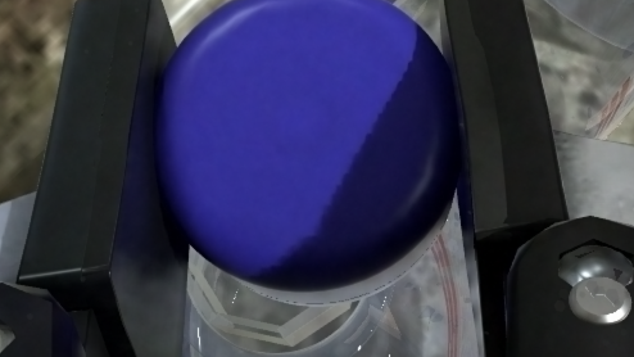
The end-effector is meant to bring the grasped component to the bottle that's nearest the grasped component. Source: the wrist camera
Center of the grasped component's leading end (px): [318, 166]
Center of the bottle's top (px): [266, 239]
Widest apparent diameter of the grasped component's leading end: 276 px
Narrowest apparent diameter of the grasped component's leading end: 269 px
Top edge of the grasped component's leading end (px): [318, 35]
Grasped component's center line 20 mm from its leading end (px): [302, 123]
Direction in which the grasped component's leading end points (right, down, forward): [0.06, 0.27, 0.96]
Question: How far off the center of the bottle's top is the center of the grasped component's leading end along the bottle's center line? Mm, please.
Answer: Can't tell exactly when looking along the axis: probably 17 to 32 mm. A side view would help.
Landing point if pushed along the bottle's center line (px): [325, 201]
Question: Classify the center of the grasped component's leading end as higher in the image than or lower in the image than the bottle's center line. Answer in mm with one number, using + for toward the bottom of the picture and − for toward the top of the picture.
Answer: -4.7
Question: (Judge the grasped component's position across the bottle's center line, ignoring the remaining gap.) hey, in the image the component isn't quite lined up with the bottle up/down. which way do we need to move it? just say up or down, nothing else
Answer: down
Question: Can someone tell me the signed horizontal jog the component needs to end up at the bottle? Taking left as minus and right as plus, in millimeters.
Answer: -7.2 mm
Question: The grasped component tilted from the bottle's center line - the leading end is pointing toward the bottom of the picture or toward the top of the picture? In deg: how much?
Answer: Up, 1°
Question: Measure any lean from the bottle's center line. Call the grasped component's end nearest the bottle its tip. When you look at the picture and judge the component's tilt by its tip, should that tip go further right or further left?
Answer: The tip should go further left.
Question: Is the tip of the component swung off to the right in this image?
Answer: Yes.
